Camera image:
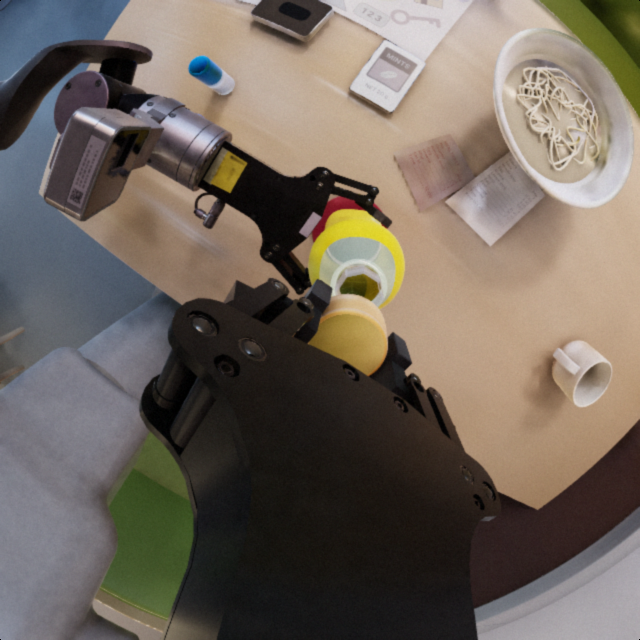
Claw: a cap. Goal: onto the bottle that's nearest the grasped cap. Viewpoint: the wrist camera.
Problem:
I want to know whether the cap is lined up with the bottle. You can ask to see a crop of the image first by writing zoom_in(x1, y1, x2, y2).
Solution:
zoom_in(280, 250, 430, 400)
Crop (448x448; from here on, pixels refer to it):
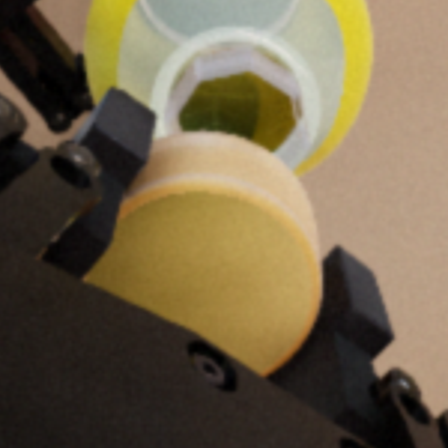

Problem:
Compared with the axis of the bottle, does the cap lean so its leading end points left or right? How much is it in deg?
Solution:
right, 1°

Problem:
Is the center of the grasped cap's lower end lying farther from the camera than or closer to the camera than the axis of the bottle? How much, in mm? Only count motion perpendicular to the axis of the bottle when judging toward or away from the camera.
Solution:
farther, 2 mm

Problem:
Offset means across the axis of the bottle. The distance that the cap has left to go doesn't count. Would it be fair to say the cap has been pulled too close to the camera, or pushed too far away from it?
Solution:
pushed
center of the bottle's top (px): (237, 134)
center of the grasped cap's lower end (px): (200, 238)
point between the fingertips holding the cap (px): (206, 242)
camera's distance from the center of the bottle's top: 16.2 cm
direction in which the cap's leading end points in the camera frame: [0.09, -0.40, 0.91]
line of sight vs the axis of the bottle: 19°
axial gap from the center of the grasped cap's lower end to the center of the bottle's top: 37 mm
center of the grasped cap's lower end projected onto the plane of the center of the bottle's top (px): (201, 148)
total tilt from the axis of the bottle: 1°
